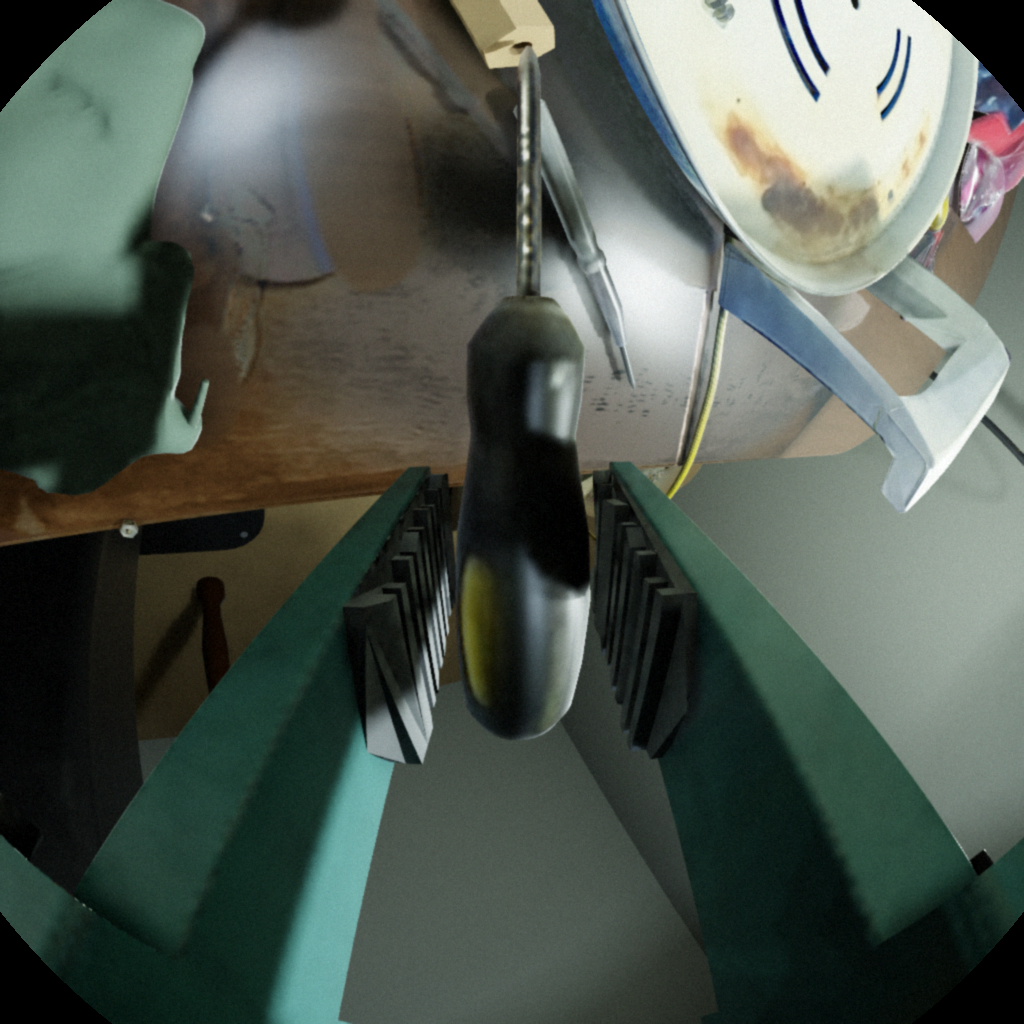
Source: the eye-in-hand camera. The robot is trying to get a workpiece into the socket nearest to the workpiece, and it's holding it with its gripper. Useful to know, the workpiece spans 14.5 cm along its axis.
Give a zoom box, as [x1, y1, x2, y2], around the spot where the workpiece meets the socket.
[500, 10, 670, 180]
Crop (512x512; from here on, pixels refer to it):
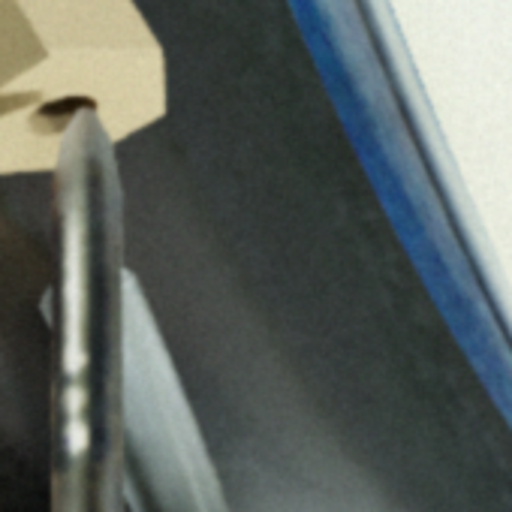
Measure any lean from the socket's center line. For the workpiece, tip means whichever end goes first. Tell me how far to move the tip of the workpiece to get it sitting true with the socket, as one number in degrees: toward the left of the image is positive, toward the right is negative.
20°
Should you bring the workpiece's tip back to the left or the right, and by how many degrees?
The left, 20°
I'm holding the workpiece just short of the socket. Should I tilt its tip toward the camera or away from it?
Toward the camera.
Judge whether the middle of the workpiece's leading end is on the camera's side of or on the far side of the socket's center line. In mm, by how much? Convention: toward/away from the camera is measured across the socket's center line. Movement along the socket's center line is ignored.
Camera's side, 4 mm
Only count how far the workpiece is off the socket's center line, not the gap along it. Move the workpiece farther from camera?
Yes
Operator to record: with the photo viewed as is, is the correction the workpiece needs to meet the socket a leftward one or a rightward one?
Leftward
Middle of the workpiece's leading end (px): (86, 112)
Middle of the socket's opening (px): (61, 115)
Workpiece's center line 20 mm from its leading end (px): (82, 350)
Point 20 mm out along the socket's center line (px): (180, 340)
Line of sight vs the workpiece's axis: 51°
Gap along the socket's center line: 3 mm
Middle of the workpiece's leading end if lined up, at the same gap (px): (76, 142)
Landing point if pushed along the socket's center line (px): (70, 85)
